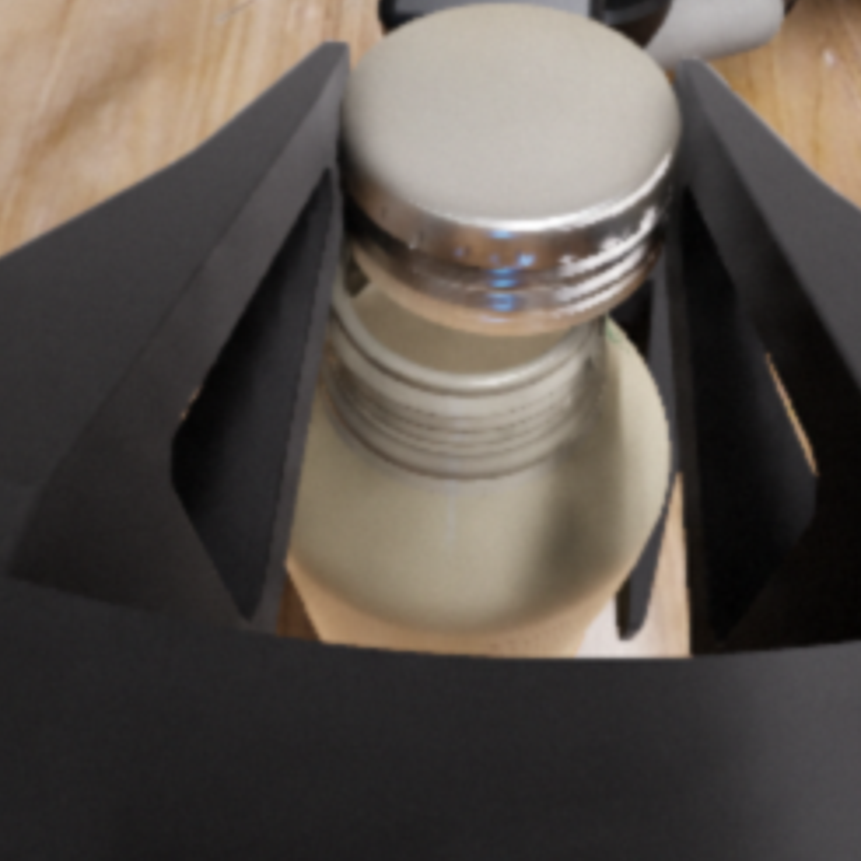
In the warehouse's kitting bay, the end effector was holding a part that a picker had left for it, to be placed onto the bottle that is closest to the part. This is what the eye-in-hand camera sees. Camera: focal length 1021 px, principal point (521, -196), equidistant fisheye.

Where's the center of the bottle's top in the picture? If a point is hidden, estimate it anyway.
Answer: (467, 265)
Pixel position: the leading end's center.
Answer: (505, 204)
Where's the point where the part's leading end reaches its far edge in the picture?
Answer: (511, 97)
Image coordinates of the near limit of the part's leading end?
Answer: (497, 335)
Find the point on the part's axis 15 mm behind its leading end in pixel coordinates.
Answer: (510, 113)
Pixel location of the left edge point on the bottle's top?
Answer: (326, 252)
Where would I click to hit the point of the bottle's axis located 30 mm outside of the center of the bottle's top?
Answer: (475, 97)
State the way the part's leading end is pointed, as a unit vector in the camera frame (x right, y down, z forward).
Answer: [-0.05, 0.90, 0.43]
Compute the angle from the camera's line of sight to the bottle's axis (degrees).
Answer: 33°
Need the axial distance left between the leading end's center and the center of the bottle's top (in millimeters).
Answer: 4.7 mm
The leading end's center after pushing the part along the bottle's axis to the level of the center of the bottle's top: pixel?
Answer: (502, 226)
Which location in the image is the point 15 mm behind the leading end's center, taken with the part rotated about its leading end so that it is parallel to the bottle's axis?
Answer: (512, 122)
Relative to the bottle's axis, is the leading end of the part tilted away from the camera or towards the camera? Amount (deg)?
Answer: Towards, 5°
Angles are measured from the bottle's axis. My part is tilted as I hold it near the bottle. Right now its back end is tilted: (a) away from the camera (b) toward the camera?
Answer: a
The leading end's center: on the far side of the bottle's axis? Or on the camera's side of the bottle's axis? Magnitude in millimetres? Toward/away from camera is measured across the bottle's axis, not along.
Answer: Far side, 6.2 mm
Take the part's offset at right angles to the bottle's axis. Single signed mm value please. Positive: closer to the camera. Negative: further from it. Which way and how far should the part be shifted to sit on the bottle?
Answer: 6.2
